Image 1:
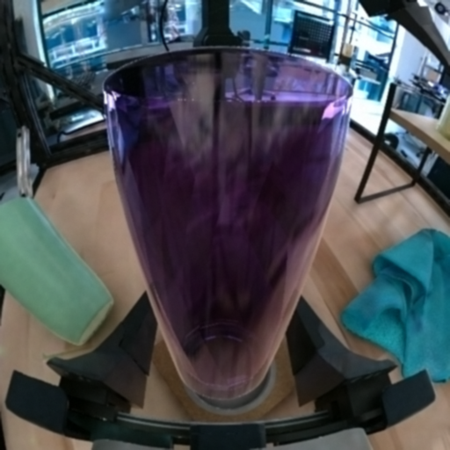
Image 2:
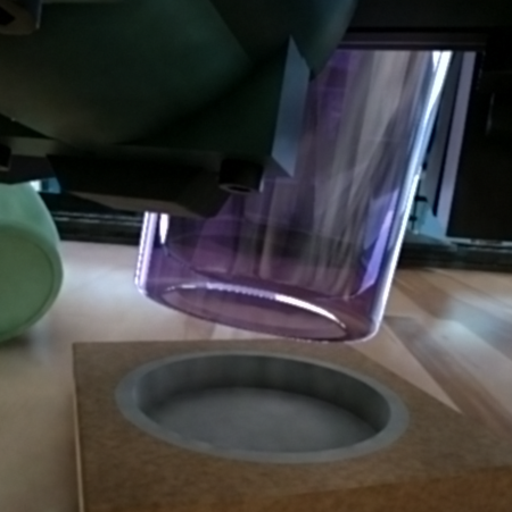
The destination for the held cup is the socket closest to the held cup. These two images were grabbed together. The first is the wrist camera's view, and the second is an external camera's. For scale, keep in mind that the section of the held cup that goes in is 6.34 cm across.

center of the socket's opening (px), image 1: [228, 370]
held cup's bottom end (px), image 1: [222, 360]
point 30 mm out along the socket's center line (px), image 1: [230, 365]
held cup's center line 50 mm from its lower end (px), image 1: [223, 311]
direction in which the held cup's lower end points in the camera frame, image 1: [-0.02, 0.92, 0.40]
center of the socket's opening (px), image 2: [261, 393]
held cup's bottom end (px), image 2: [253, 315]
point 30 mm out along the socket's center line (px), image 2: [271, 275]
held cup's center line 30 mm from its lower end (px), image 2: [276, 204]
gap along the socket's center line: 18.6 mm
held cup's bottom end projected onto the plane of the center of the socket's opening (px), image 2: [248, 383]
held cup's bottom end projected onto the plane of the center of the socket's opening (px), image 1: [221, 364]
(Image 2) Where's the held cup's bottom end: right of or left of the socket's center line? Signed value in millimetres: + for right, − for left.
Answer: -3.6
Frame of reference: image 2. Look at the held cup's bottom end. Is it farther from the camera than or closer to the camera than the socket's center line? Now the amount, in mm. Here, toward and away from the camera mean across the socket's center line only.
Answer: farther, 6.3 mm
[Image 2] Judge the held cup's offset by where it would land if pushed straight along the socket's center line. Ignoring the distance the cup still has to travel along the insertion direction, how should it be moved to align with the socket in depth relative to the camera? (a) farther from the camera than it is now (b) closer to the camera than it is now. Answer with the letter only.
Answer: b
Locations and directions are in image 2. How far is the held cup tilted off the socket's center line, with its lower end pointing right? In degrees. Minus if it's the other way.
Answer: -7
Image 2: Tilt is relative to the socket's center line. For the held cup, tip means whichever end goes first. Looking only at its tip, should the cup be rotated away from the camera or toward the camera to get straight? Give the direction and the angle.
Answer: Away from the camera, 24°
